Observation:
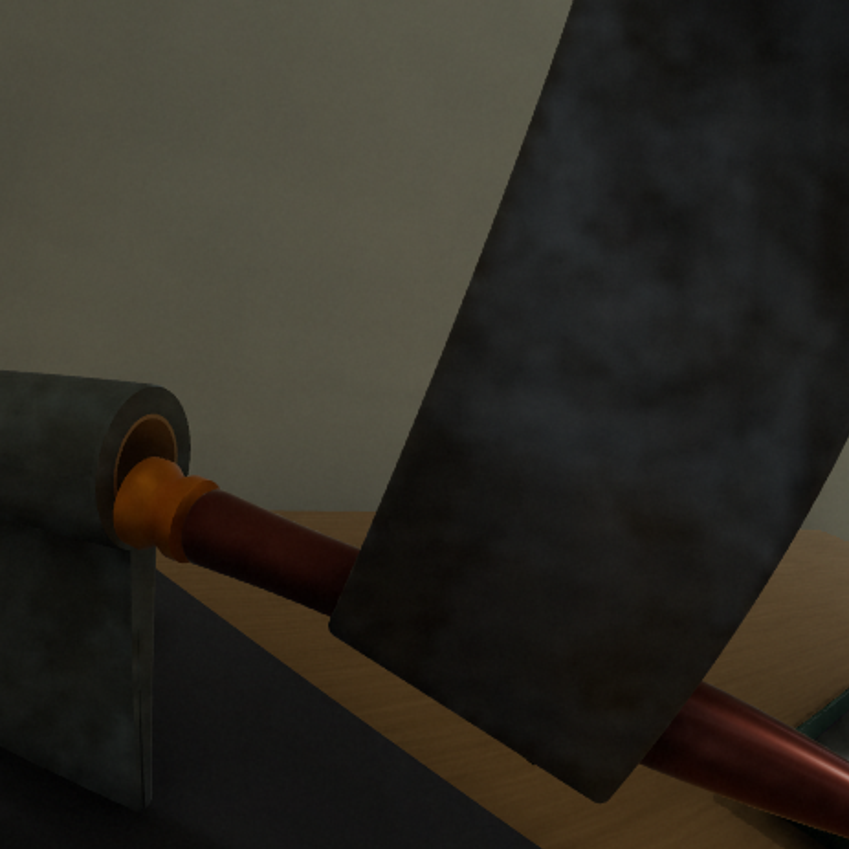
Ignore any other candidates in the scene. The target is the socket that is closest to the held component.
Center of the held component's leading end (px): (141, 500)
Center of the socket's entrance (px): (147, 469)
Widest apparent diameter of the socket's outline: 103 px
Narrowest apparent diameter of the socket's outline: 55 px
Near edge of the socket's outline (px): (118, 462)
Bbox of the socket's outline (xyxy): [116, 418, 174, 519]
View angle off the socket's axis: 57.1°
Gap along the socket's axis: 2.3 mm
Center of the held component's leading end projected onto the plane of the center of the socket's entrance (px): (126, 496)
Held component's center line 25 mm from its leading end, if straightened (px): (329, 542)
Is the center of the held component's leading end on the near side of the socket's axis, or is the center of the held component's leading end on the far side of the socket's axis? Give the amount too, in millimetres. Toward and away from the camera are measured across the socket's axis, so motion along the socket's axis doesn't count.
Near side, 3.3 mm
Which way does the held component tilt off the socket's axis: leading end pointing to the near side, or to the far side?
Far side
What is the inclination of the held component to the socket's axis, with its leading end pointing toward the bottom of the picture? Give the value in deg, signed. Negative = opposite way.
-7.4
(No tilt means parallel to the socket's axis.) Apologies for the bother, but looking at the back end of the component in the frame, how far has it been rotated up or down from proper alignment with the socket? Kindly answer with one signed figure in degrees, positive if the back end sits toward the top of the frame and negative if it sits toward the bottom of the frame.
-7.4°
